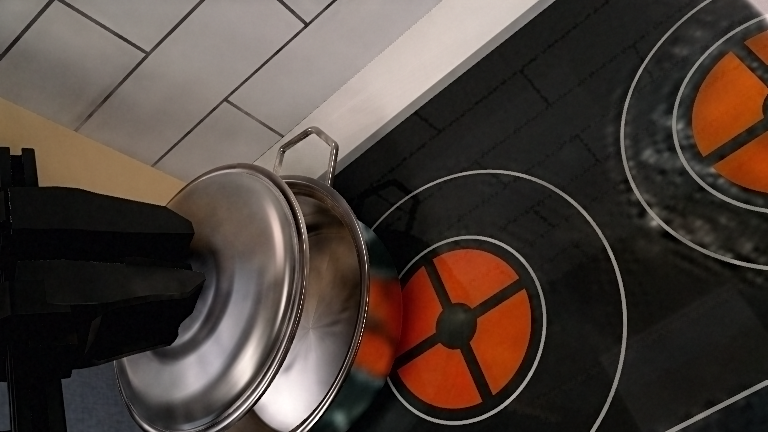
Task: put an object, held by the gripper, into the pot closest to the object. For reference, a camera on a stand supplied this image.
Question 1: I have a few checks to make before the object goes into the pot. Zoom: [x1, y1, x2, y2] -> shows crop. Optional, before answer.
[110, 12, 530, 432]
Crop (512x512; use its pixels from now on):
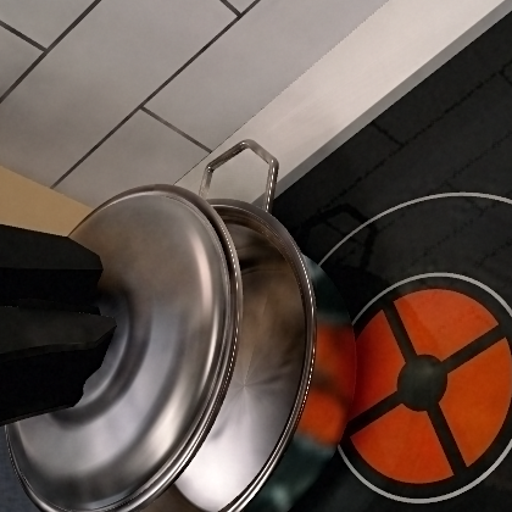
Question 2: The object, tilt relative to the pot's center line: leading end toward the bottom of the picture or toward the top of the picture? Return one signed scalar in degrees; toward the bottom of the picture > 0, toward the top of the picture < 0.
-1
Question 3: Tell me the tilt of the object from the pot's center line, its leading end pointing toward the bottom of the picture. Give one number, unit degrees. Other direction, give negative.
-1
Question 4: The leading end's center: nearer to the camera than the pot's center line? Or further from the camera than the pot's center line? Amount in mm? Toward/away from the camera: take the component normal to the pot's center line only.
Further, 1.1 mm
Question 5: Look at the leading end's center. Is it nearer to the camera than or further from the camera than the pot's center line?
Further
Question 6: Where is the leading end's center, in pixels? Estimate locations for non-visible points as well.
x=114, y=346
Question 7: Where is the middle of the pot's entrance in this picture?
x=170, y=363
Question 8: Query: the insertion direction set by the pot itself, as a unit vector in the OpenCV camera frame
[0.58, 0.34, 0.74]
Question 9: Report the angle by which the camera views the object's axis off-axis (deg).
53°
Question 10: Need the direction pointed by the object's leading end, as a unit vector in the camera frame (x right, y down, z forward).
[0.59, 0.31, 0.75]
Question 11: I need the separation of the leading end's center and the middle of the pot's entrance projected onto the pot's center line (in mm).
19.2 mm
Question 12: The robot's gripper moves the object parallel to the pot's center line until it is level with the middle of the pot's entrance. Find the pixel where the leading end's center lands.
x=168, y=363
